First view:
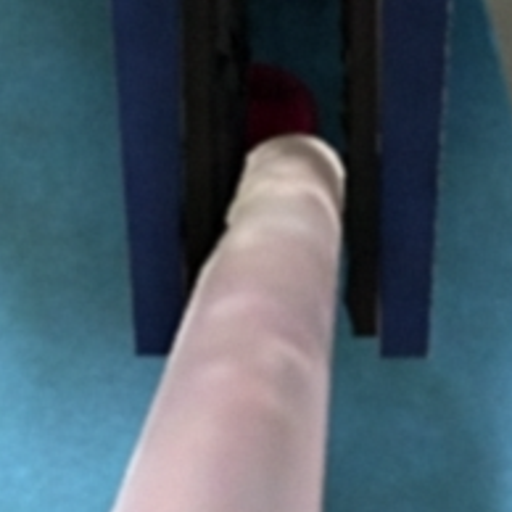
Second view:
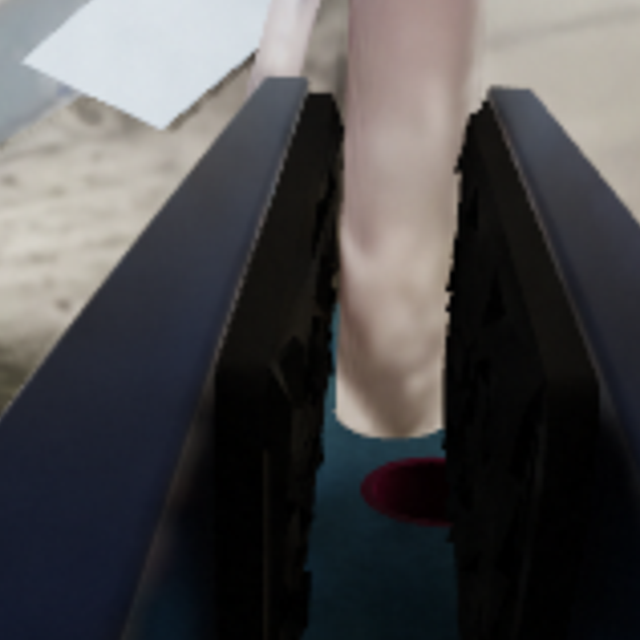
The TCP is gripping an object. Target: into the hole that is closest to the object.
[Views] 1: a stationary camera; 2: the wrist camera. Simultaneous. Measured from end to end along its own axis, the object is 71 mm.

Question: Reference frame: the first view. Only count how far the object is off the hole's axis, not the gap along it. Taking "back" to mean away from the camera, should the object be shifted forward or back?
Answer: forward
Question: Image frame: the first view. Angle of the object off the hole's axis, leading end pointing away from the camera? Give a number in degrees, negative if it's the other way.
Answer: 8
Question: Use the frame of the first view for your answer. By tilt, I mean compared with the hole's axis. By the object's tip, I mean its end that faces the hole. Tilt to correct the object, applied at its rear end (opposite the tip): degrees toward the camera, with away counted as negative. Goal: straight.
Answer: -8°
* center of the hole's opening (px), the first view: [250, 124]
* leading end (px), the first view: [290, 183]
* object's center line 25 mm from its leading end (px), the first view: [268, 280]
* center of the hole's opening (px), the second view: [441, 491]
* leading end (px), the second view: [395, 409]
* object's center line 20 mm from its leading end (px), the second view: [408, 191]
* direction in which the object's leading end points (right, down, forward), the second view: [-0.03, 0.92, 0.39]
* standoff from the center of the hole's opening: 5.8 mm
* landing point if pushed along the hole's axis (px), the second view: [391, 469]
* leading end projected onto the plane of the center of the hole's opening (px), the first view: [294, 158]
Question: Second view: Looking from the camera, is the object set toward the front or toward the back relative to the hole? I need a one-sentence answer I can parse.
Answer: It is set toward the back.
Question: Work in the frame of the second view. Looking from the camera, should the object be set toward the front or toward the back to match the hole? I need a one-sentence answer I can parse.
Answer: It should be set toward the front.
